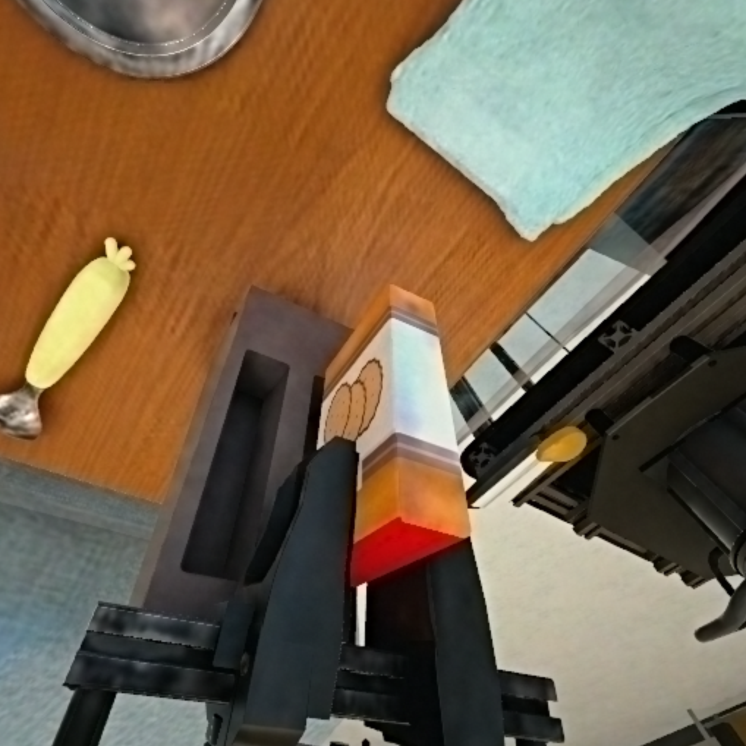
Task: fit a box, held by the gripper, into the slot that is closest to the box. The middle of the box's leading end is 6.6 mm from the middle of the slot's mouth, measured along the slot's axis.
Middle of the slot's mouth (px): x=325, y=468
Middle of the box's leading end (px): x=338, y=458
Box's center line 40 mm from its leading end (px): x=404, y=394
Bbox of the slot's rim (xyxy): [283, 374, 353, 600]
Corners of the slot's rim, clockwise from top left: x=314, y=374, x=353, y=389, x=341, y=600, x=283, y=589
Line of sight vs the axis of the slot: 34°
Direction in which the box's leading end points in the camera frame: [-0.43, 0.62, 0.65]
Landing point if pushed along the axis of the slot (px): x=329, y=465
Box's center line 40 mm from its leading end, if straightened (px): x=412, y=404
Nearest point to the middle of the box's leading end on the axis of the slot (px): x=334, y=461
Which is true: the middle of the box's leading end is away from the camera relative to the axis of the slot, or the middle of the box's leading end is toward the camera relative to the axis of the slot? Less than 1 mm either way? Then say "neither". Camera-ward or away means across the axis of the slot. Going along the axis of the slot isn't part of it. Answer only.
Away
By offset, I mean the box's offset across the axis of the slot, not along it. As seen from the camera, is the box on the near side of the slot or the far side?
far
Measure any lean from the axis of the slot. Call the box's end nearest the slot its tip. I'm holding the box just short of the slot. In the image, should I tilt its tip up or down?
Up
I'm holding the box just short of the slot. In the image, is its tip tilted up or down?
Down
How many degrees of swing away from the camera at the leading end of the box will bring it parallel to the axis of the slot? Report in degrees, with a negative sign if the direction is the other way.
0
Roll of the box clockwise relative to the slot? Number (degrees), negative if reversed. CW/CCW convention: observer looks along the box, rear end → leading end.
1
